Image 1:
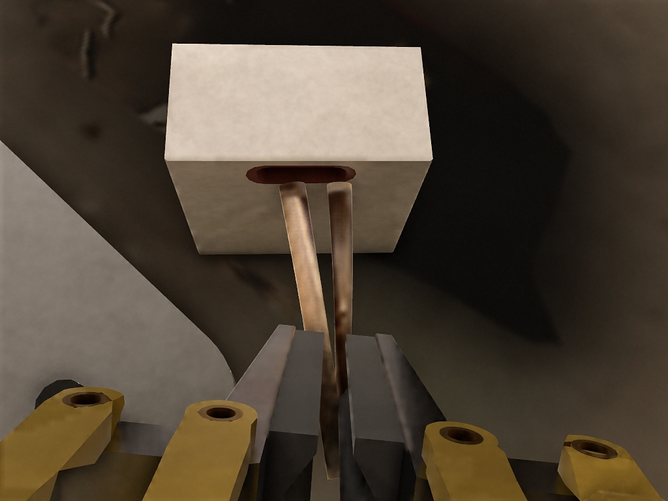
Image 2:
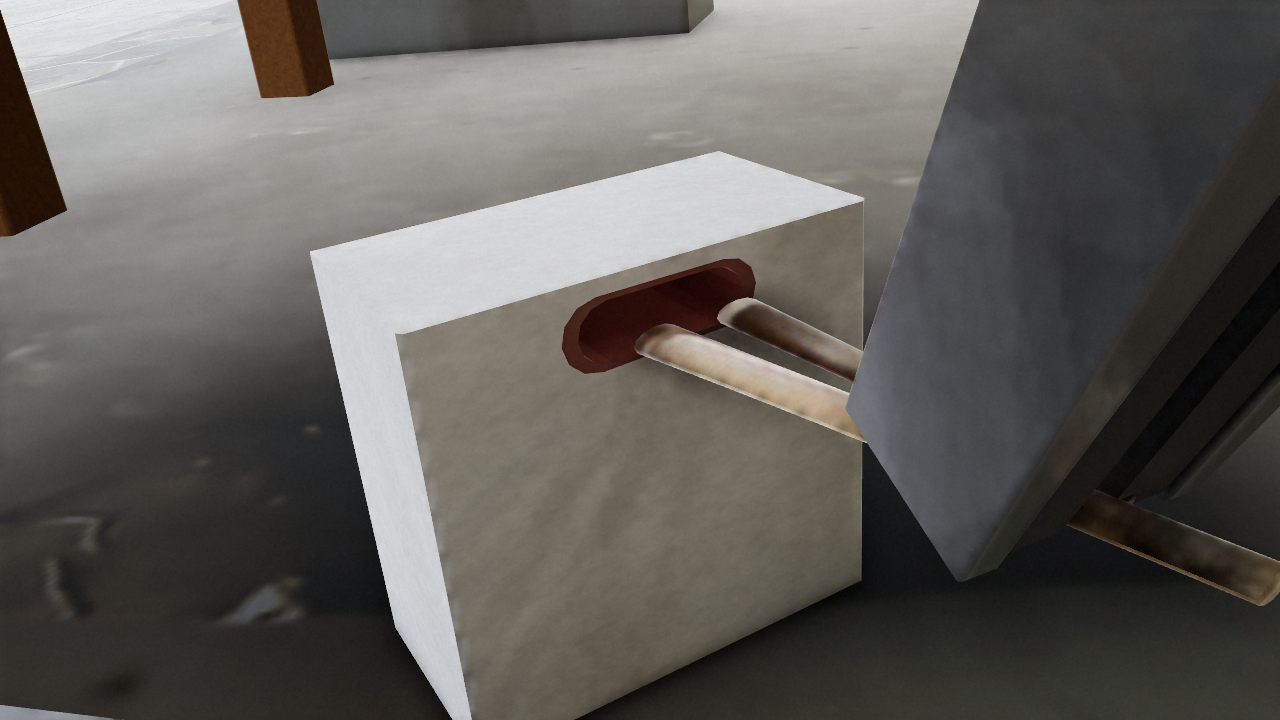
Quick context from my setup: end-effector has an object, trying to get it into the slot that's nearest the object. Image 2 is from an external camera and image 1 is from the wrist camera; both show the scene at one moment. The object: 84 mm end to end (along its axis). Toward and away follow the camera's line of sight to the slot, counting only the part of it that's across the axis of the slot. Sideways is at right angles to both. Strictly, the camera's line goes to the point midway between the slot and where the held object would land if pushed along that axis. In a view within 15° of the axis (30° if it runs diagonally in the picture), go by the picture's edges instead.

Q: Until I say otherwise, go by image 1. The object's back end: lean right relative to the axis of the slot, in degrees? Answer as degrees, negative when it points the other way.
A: 4
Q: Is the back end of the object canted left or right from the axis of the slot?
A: Right
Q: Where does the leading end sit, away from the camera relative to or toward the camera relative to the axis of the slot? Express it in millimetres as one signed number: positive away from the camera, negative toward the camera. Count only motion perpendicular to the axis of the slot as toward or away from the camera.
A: 2.3
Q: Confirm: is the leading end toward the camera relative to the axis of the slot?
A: No
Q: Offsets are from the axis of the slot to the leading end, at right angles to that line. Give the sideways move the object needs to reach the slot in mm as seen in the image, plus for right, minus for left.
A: -4.1 mm
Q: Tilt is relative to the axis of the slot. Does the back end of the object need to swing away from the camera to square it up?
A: Yes
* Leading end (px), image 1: (315, 183)
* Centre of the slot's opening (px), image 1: (301, 175)
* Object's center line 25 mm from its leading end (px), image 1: (323, 259)
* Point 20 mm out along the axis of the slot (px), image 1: (302, 236)
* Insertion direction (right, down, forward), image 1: [-0.04, -0.93, 0.37]
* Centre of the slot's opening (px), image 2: (663, 315)
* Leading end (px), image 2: (694, 324)
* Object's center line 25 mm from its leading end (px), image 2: (811, 374)
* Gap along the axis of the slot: 1.6 mm
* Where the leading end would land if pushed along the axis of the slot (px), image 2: (688, 320)
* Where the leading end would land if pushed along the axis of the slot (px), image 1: (314, 178)
